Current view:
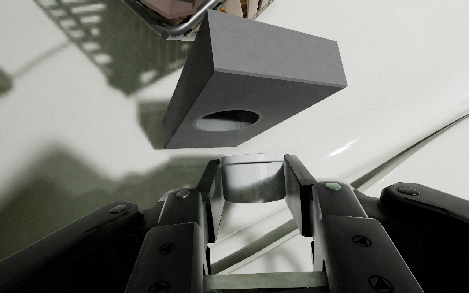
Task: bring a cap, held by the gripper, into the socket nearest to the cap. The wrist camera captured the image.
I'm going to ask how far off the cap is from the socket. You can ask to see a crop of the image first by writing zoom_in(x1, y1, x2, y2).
zoom_in(160, 80, 320, 240)
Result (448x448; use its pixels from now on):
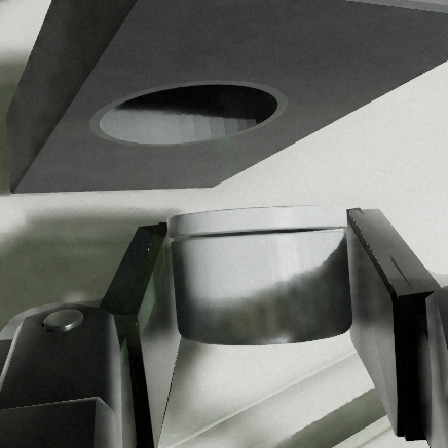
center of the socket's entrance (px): (189, 118)
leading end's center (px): (255, 213)
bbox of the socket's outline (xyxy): [100, 84, 277, 143]
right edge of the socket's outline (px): (278, 106)
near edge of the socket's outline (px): (180, 87)
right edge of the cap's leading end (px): (345, 208)
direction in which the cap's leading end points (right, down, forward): [-0.06, -0.99, 0.11]
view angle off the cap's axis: 87°
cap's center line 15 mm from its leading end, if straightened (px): (267, 300)
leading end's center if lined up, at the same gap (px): (201, 220)

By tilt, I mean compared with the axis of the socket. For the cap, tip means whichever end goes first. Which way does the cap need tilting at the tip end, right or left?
Left

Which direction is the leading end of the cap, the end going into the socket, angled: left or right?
right

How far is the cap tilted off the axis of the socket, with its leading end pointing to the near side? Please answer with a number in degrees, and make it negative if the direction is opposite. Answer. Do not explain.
+5

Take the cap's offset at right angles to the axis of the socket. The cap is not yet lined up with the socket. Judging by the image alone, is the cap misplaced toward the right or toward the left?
Toward the right

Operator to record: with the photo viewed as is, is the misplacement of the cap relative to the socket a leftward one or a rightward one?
Rightward
